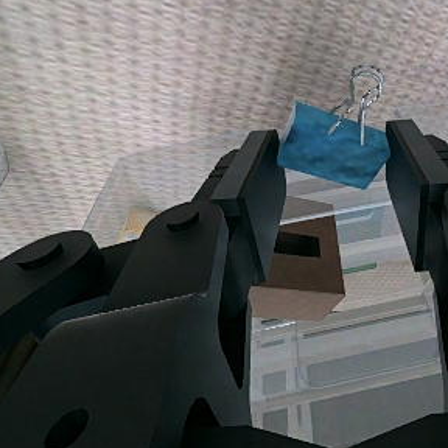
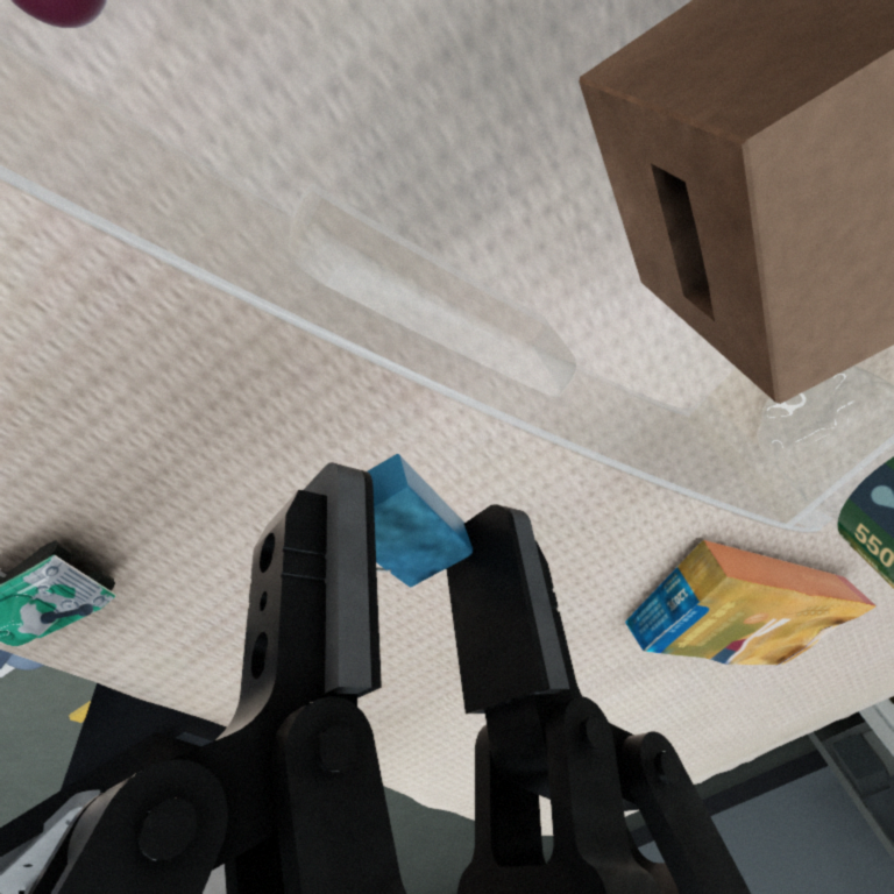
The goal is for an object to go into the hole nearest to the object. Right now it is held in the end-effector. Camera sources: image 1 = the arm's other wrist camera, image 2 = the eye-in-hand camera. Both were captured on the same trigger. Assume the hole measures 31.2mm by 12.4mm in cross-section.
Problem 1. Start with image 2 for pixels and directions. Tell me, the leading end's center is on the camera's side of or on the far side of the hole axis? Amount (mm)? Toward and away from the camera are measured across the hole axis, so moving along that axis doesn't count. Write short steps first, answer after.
Image 2: leading end at (439, 505), hole at (685, 247)
Image 1: leading end at (321, 168), hole at (290, 243)
Let g be the gap along the axis, d the offset away from image 2's camera, and s the offset downward in image 2
s ≈ 20.1 mm
In image 2 it looks 60.1 mm out along the axis: 0.95 g + 0.32 d - 0.03 s = 60.1
In image 1 it looks -3.1 mm across the axis (right is positive): -0.92 d - 0.39 s = -3.1
Solving: g = 65.6 mm, d = -5.2 mm
Answer: camera's side, 5.2 mm
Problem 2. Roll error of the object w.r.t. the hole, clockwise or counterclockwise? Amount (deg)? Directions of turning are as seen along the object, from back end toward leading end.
clockwise, 4°
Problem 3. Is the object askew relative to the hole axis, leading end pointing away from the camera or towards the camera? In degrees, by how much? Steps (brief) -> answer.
If it were straight, the object would be seen about 104° from end-on
It's seen about 104° from end-on
Its back end leans 104 - 104 = 0°
Answer: 0°
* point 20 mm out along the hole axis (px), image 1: (304, 218)
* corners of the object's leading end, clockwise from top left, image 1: (277, 145), (361, 170), (364, 191), (274, 166)
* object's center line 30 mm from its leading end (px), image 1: (367, 85)
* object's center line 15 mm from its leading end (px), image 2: (378, 539)
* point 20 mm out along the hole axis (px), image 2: (590, 303)
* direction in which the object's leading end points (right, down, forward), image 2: [0.85, -0.49, -0.17]
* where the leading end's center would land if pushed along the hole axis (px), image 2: (747, 336)
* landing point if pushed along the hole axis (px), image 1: (264, 273)
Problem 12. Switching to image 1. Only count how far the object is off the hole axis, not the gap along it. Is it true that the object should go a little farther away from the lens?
Yes
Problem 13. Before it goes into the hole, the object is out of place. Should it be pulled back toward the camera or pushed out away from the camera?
Pushed out
